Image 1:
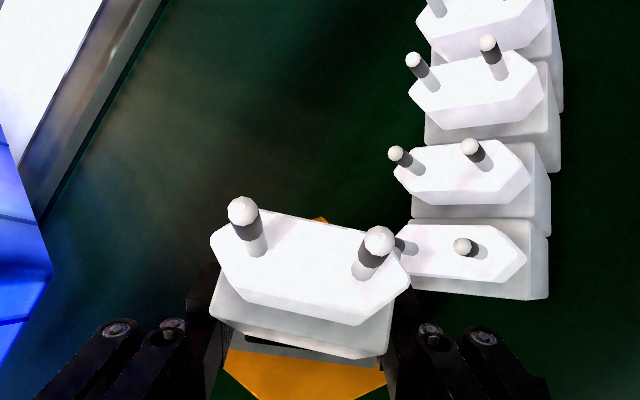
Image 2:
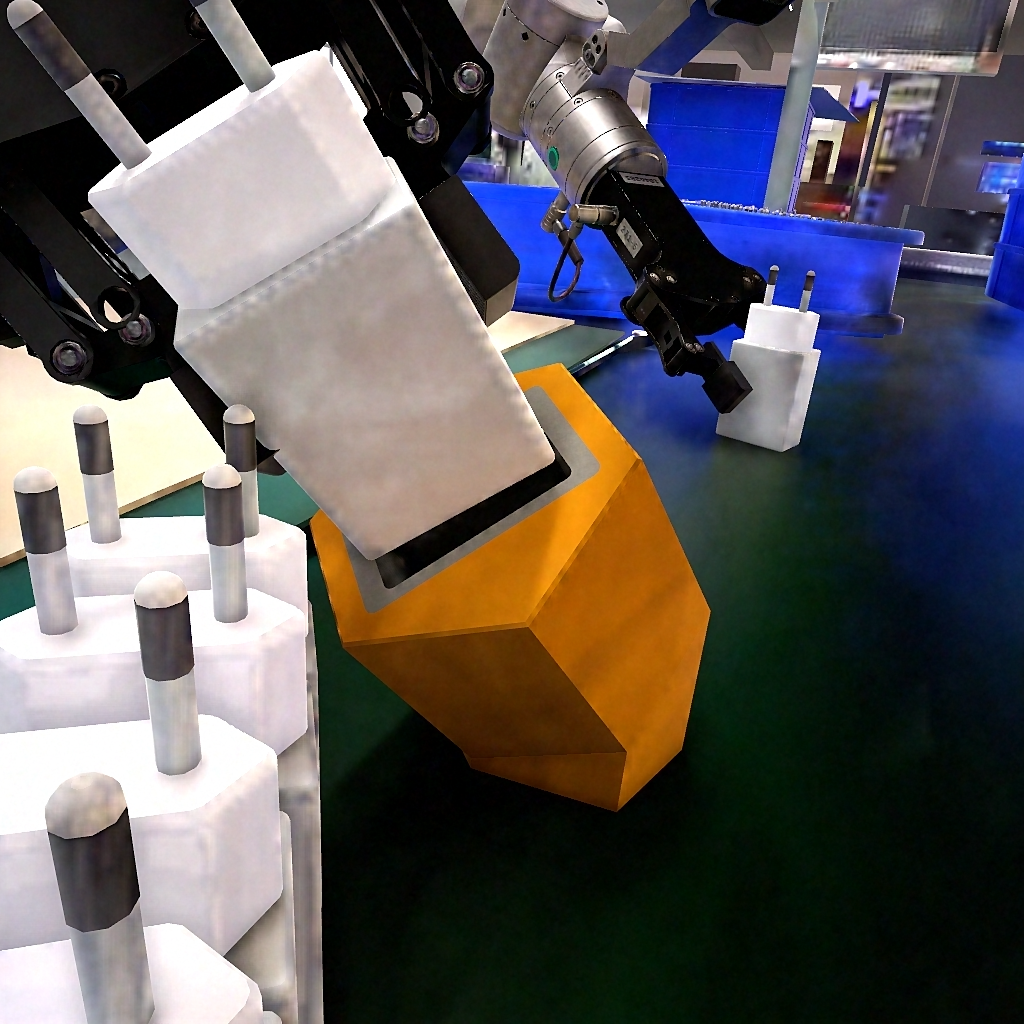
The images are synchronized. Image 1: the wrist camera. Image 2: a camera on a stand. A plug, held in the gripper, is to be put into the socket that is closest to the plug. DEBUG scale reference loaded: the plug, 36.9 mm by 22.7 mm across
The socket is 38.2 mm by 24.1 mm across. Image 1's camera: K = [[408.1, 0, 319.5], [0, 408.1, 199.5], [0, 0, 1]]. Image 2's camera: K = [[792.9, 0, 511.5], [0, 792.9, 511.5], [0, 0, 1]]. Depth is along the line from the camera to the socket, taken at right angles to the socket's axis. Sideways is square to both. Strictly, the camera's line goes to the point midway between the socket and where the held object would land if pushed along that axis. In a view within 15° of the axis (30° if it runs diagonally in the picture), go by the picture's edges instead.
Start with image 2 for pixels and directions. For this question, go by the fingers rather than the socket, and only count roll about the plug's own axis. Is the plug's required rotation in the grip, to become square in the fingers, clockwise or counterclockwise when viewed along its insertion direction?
Counterclockwise
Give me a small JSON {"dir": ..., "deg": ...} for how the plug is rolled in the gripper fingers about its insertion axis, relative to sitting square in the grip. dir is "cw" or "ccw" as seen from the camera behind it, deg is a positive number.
{"dir": "cw", "deg": 11.2}
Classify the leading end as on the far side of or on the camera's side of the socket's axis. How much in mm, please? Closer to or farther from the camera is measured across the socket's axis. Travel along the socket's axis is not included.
0 mm
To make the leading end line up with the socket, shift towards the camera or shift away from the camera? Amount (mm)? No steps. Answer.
0 mm
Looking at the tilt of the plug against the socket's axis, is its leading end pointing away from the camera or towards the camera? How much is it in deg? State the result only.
Towards, 2.4°
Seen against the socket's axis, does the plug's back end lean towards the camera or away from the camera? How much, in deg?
Away, 2.4°
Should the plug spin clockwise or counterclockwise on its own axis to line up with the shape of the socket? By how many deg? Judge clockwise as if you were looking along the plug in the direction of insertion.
Counterclockwise, 5.1°
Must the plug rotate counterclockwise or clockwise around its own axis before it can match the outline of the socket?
Counterclockwise
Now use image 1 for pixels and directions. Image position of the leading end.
(307, 310)
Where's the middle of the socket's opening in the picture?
(308, 311)
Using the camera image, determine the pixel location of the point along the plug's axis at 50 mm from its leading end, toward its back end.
(308, 278)
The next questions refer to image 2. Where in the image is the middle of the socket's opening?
(458, 492)
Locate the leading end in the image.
(449, 475)
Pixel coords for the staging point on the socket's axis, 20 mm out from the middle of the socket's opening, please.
(404, 418)
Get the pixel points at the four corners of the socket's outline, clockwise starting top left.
(357, 508), (523, 402), (574, 473), (386, 592)
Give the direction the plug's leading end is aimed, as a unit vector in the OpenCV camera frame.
[0.41, 0.62, 0.67]
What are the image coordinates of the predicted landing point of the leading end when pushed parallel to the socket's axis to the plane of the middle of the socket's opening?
(460, 489)
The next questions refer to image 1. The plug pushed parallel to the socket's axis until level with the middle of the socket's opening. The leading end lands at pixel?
(306, 312)
